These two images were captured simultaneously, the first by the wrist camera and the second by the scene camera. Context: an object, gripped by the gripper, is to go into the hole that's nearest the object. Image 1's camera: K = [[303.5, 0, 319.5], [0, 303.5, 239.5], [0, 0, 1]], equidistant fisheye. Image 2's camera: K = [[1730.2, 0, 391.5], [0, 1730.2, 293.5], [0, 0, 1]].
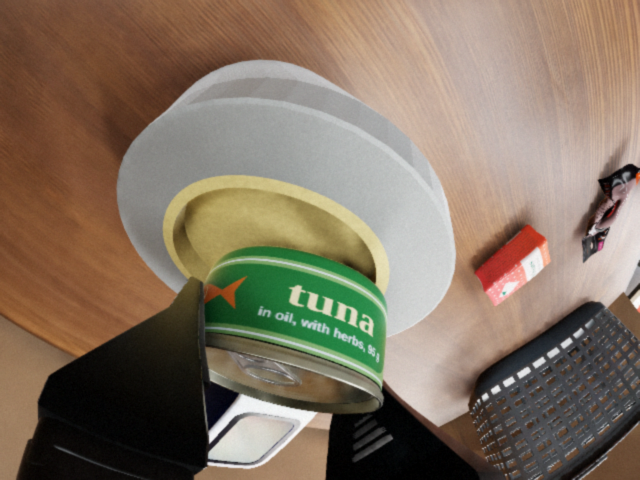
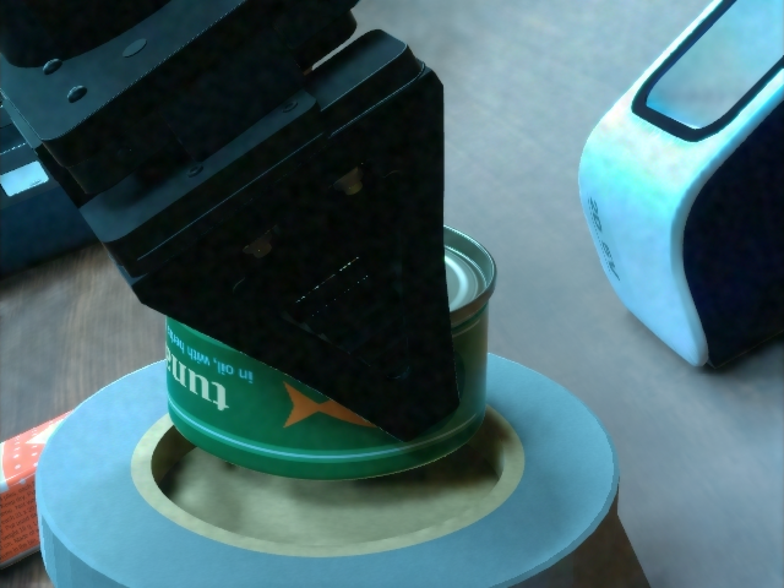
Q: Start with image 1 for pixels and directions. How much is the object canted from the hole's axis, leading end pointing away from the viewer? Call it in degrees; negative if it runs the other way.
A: -2
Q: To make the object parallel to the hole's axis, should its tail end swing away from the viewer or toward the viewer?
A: Toward
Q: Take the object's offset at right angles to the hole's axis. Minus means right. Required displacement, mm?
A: 13.4 mm
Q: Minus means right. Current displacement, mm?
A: -13.4 mm
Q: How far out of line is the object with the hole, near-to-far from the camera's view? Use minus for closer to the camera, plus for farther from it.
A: +13.4 mm
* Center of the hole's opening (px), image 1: x=268, y=272
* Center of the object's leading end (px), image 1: x=296, y=301
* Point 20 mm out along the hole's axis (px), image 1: x=252, y=320
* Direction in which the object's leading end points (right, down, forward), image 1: [0.19, -0.74, 0.64]
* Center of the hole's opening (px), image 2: x=328, y=452
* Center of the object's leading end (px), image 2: x=327, y=408
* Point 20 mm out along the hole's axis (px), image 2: x=326, y=372
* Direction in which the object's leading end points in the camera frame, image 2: [-0.02, 0.92, 0.39]
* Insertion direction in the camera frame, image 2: [0.00, 0.91, 0.41]
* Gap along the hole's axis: 1.0 mm
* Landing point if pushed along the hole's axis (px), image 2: x=327, y=412
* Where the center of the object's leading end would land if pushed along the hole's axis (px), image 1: x=297, y=299
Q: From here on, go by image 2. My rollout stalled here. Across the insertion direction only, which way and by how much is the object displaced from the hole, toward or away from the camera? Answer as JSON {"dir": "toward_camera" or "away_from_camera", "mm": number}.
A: {"dir": "away_from_camera", "mm": 18.9}
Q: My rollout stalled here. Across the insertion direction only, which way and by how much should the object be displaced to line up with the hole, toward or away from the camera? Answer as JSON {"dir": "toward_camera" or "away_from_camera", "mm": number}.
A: {"dir": "toward_camera", "mm": 18.9}
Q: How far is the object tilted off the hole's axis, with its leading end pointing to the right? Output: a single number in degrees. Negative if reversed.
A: -1
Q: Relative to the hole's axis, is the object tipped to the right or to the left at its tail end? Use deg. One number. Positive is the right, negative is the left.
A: 1
